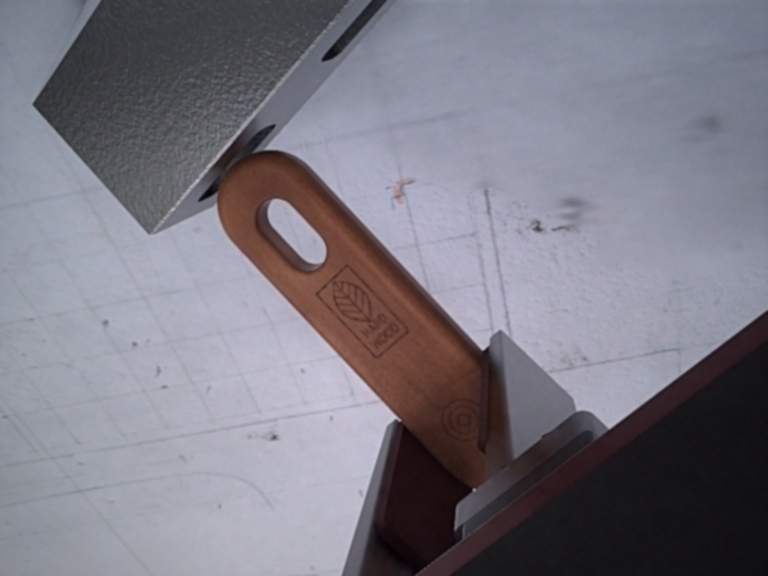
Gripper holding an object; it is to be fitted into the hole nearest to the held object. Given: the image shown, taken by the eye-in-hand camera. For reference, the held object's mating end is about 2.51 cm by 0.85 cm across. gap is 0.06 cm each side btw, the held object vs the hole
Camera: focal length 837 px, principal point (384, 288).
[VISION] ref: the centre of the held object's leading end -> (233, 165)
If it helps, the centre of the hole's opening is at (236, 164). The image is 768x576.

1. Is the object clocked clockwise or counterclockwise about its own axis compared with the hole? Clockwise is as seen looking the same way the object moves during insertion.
clockwise
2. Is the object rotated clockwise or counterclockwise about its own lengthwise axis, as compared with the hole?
clockwise
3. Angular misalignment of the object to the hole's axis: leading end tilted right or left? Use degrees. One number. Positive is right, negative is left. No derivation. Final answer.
-1
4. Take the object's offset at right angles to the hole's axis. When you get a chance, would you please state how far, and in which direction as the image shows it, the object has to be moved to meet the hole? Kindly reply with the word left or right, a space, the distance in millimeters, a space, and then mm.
right 1 mm
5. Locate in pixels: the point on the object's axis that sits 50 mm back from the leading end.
(384, 325)
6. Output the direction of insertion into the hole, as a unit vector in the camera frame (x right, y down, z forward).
[-0.67, -0.75, -0.02]
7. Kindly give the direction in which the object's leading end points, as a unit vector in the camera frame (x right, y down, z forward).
[-0.68, -0.73, -0.04]
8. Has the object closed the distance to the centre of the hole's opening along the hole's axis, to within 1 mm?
yes
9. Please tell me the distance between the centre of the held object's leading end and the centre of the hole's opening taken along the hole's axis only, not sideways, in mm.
0 mm
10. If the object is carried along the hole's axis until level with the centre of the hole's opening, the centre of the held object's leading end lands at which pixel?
(233, 164)
